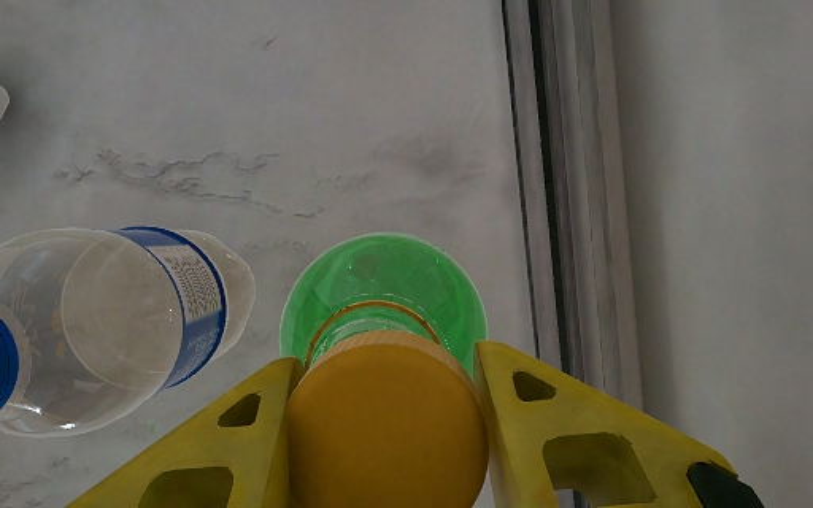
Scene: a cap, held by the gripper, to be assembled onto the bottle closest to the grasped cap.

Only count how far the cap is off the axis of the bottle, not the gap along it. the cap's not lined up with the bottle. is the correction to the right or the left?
to the left

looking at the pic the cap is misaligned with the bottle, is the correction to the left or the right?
to the left

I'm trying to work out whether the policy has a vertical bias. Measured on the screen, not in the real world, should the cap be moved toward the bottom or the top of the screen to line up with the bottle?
Top

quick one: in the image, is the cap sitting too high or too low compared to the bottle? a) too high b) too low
b

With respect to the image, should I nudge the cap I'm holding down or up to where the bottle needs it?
up
